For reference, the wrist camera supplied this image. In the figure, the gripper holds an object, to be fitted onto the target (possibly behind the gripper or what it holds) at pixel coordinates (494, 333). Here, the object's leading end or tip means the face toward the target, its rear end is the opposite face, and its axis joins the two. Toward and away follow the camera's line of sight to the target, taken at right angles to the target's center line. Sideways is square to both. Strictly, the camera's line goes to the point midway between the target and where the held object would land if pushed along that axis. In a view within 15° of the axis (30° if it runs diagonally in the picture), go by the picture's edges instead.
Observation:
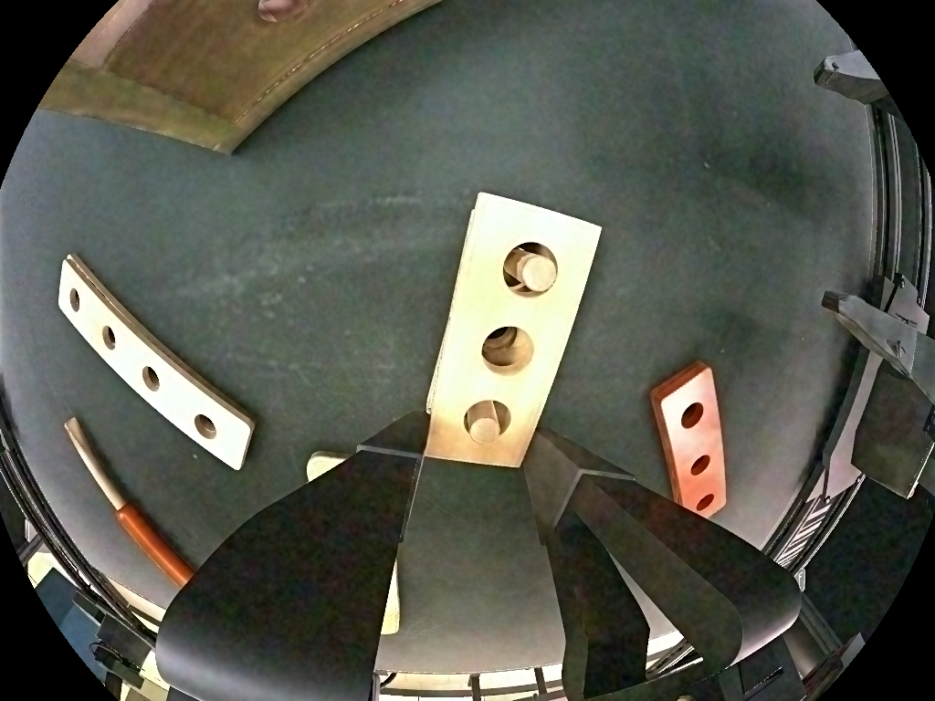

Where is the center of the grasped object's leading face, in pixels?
[502, 345]
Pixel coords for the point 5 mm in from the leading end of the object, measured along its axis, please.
[505, 353]
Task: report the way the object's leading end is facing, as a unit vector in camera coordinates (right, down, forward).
[-0.07, -0.39, 0.92]
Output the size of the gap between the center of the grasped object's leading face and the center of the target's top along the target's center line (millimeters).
17.0 mm
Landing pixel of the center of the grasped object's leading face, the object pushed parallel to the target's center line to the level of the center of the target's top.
[493, 327]
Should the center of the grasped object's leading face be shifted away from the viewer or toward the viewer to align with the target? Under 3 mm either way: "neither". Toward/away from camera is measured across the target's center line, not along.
neither
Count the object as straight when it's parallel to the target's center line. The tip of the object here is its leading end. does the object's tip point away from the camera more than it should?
no
